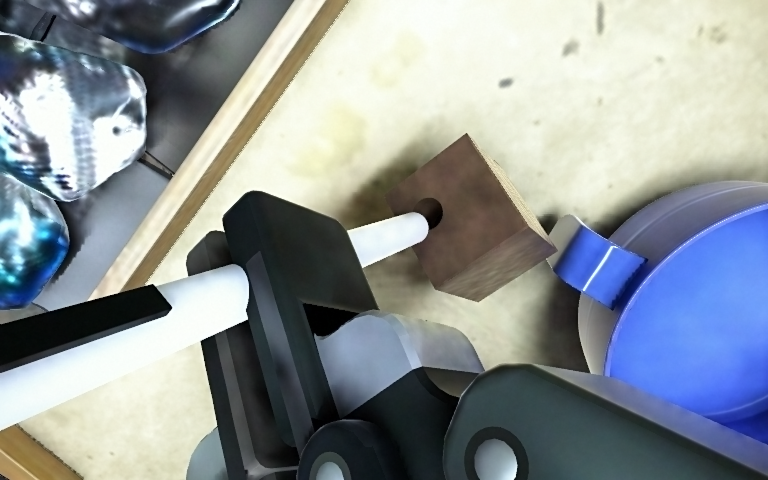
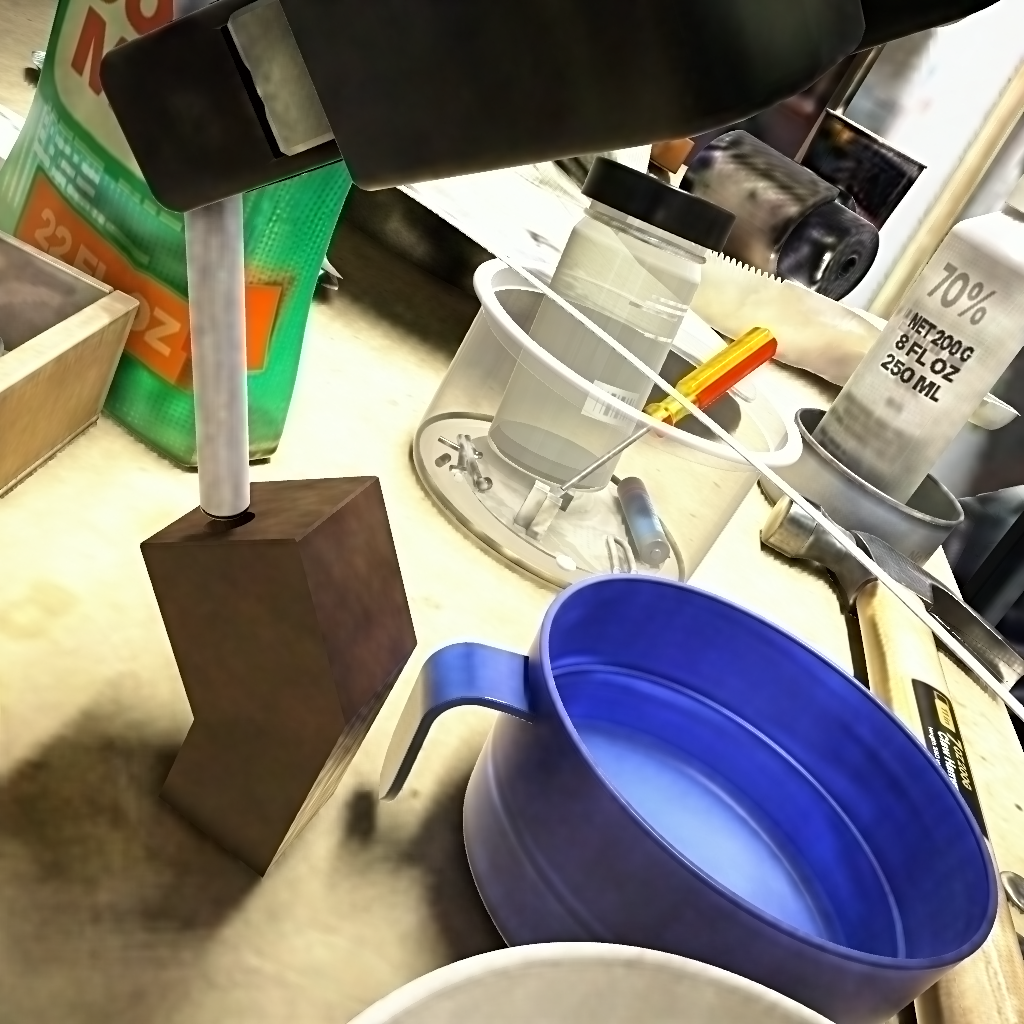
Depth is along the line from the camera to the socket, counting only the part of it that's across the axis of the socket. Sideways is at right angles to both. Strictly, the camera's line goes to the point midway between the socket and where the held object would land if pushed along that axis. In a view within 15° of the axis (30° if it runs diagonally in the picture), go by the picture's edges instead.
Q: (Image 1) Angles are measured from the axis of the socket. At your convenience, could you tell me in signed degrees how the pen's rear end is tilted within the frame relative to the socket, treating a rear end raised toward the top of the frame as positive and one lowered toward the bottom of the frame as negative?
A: -14°

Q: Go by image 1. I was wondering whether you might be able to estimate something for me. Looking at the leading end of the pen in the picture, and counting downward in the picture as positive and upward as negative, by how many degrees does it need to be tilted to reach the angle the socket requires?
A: +14°

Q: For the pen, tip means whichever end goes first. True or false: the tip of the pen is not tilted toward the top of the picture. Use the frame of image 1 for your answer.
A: False

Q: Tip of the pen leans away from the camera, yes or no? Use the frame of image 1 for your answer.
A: Yes

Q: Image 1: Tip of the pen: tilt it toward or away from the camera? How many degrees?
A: Toward, 14°

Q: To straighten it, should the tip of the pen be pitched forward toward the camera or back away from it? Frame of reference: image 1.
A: The tip should be pitched forward toward the camera.

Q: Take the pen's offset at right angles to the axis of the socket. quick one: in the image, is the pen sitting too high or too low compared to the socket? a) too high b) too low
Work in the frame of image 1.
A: b

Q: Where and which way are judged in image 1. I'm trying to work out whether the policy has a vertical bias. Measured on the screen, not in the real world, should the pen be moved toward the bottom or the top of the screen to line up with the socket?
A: Top
